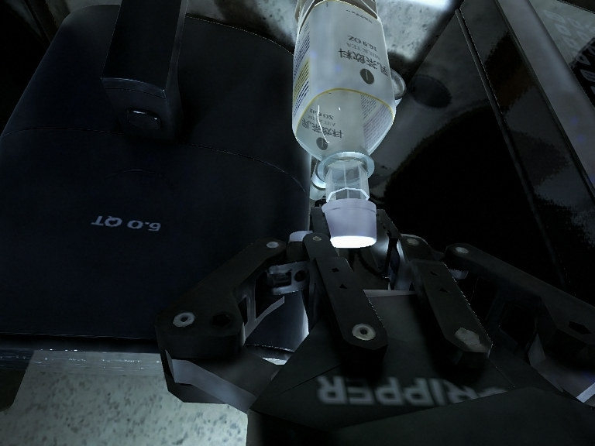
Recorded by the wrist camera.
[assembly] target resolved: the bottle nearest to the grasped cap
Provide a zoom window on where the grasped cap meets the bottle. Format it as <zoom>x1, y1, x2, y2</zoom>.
<zoom>280, 160, 380, 260</zoom>
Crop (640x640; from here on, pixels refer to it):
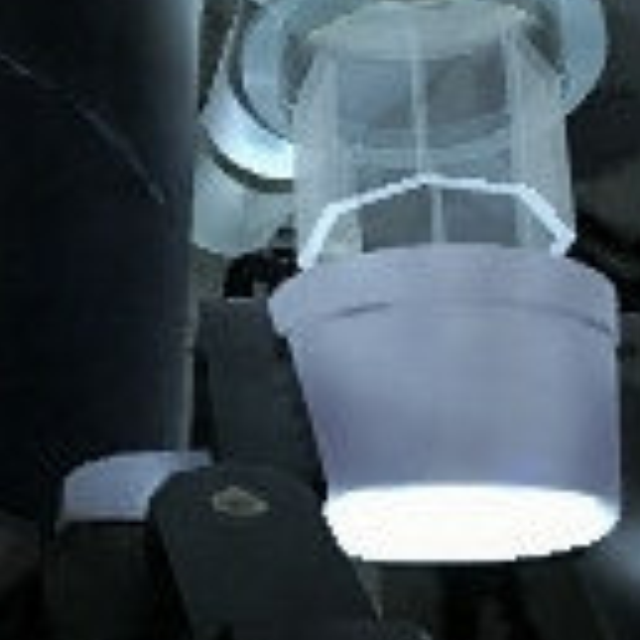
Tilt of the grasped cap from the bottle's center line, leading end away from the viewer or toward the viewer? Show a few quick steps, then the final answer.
Leading end at [440, 302]
10 mm back along its center line: [442, 415]
If it were straight, that would be at [447, 407]
The difference has a component of 10.2 px away from the viewer
At about 5.34 px/mm, that's 10.2 / 5.34 = 1.9 mm
Its tail end leans asin(1.9 / 10) = 11° that way, so its leading end points toward the viewer
Final answer: Toward
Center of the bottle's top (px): [434, 250]
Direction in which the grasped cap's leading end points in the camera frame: [0.02, -0.96, 0.27]
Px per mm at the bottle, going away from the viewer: 6.0
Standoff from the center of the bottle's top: 5.4 mm
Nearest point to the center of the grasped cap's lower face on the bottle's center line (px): [437, 305]
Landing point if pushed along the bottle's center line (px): [436, 248]
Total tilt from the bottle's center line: 11 degrees
